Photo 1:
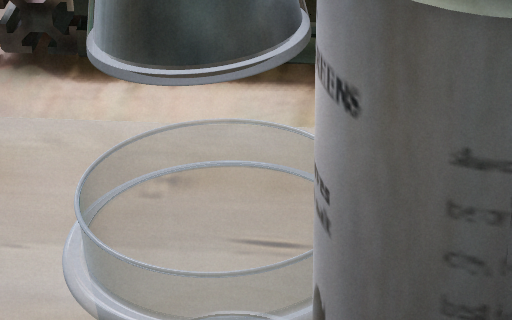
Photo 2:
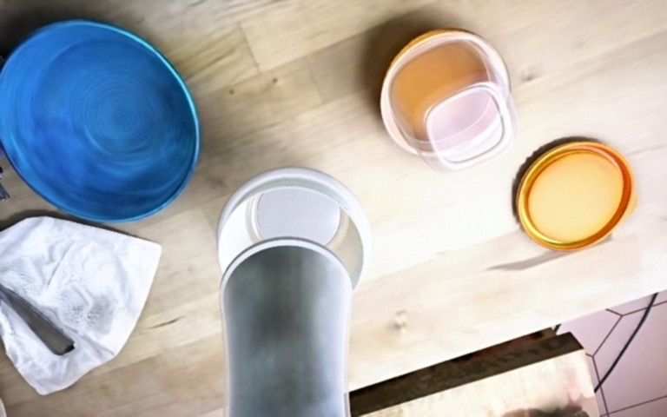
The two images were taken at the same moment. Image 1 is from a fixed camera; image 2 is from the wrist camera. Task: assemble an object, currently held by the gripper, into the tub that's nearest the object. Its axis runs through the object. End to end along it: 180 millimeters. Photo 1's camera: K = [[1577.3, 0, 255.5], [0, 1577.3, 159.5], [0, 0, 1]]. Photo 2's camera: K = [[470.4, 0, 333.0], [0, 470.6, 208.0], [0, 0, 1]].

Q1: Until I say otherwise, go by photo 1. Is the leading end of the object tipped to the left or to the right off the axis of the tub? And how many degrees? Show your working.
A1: Leading end at (199, 42)
10 mm back along its center line: (195, 8)
If it were straight, that would be at (197, 9)
The difference has a component of 1.8 px to the left
At about 3.66 px/mm, that's 1.8 / 3.66 = 0.5 mm
Its tail end leans asin(0.5 / 10) = 3° that way, so its leading end points to the right
Final answer: 3 deg right
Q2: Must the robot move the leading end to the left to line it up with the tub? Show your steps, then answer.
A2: Leading end at (199, 42), tub at (219, 190)
Gap along the axis ≈ 50.5 mm
Pushed straight in, it lands at (207, 196)
Its miss has a component of 12.9 px to the left
Scale that way ≈ 3.41 px/mm
Offset = 12.9 / 3.41 = 3.8 mm
Final answer: no
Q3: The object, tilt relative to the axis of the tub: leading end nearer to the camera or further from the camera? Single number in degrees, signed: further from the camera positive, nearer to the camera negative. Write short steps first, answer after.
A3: If it were straight, the object would be seen about 63° from end-on
It's seen about 68° from end-on
Its tail end leans 68 - 63 = 5° further from the camera, so its leading end points nearer to the camera
Final answer: -5
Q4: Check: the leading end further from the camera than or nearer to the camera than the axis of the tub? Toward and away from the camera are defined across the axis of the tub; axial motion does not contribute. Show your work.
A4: Photo 1: leading end at (199, 42), tub at (219, 190)
Photo 2: leading end at (286, 294), tub at (291, 257)
Let g be the gap along the axis, d the offset away from photo 1's camera, and s the offset to the right in photo 1
s ≈ -3.8 mm
In photo 1 it looks 41.2 mm out along the axis: 0.85 g + 0.53 d = 41.2
In photo 2 it looks 0.8 mm across the axis (right is positive): 0.66 d - 0.75 s = 0.8
Solving: g = 50.4 mm, d = -3.1 mm
Final answer: nearer
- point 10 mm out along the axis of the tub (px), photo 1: (218, 161)
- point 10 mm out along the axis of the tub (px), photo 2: (290, 265)
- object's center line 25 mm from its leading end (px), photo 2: (287, 327)
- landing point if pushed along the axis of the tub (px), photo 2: (294, 249)
